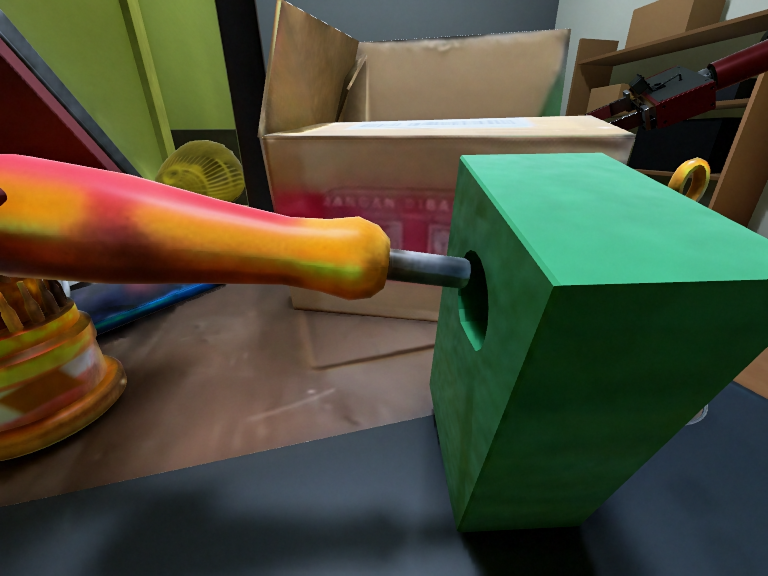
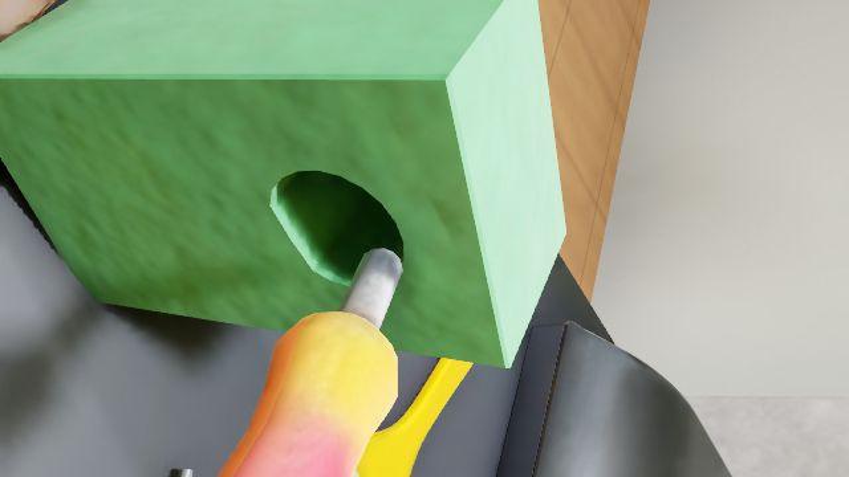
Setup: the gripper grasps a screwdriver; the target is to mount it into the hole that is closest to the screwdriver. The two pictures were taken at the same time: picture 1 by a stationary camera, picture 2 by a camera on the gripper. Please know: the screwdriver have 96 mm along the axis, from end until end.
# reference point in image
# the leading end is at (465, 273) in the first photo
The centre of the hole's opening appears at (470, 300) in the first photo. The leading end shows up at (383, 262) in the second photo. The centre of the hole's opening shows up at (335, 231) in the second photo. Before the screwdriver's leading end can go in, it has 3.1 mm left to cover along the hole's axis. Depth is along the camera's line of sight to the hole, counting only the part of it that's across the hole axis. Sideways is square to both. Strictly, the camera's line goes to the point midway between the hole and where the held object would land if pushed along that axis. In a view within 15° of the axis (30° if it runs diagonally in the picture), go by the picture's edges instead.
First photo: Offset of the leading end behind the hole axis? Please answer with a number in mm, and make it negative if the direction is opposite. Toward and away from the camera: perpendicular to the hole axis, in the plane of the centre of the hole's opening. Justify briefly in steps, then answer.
The first photo: leading end at (465, 273), hole at (470, 300)
The second photo: leading end at (383, 262), hole at (335, 231)
Let g be the gap along the axis, d the offset away from the first photo's camera, and s the offset downward in the first photo
s ≈ -5.8 mm
In the first photo it looks 0.8 mm out along the axis: 0.96 g + 0.28 d + 0.01 s = 0.8
In the second photo it looks 8.3 mm across the axis (right is positive): -0.99 d - 0.15 s = 8.3
Solving: g = 3.1 mm, d = -7.5 mm
Final answer: -7.5

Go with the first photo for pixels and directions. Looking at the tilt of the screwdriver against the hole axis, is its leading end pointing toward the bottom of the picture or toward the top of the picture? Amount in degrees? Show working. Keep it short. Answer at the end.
Leading end at (465, 273)
50 mm back along its center line: (207, 240)
If it were straight, that would be at (213, 280)
The difference has a component of 38.5 px toward the top of the picture
At about 5.22 px/mm, that's 38.5 / 5.22 = 7.4 mm
Its rear end leans asin(7.4 / 50) = 9° that way, so its leading end points toward the bottom of the picture
Final answer: down, 9°

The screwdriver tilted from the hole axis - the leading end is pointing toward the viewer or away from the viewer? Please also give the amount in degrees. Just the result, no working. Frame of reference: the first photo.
away, 4°
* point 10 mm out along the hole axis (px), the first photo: (426, 302)
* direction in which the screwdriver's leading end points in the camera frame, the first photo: [0.99, 0.12, 0.10]
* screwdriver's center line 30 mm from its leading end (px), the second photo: (313, 421)
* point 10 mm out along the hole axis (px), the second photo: (303, 275)
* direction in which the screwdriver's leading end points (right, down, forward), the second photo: [0.23, -0.60, 0.76]
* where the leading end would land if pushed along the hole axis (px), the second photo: (392, 248)
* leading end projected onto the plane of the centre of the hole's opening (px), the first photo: (480, 273)

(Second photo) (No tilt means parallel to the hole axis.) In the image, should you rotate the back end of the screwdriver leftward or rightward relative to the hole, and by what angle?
Leftward, 6°

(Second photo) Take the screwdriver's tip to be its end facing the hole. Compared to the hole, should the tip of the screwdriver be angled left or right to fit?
Right.

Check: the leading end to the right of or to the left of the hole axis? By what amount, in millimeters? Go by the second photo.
right, 8.5 mm
